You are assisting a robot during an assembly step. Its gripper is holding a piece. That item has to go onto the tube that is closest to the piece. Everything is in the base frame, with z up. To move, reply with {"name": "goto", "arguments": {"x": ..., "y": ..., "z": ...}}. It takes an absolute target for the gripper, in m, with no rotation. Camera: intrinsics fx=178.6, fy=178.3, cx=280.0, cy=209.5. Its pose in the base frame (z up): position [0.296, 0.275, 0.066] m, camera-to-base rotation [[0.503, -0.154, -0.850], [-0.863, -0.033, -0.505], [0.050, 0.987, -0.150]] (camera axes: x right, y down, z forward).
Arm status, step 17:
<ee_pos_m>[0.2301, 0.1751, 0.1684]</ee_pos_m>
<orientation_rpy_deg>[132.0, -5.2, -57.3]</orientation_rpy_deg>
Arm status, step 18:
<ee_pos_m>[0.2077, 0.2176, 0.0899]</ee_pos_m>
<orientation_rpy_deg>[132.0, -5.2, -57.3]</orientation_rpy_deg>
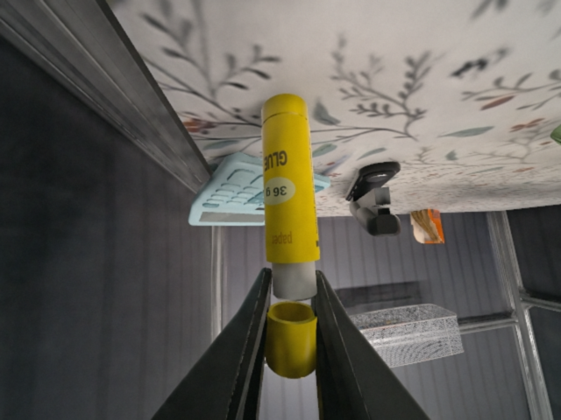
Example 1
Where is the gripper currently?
[0.2077, 0.2176, 0.0899]

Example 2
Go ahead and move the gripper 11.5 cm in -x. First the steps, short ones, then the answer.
Now at [0.2077, 0.2176, 0.0899]
Move by [-0.1150, 0.0000, 0.0000]
x: 0.2077 - 0.1150 = 0.0927
y: 0.2176 + 0.0000 = 0.2176
z: 0.0899 + 0.0000 = 0.0899
Answer: {"name": "goto", "arguments": {"x": 0.0927, "y": 0.2176, "z": 0.0899}}

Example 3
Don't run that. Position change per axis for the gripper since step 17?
[-0.0224, 0.0425, -0.0785]
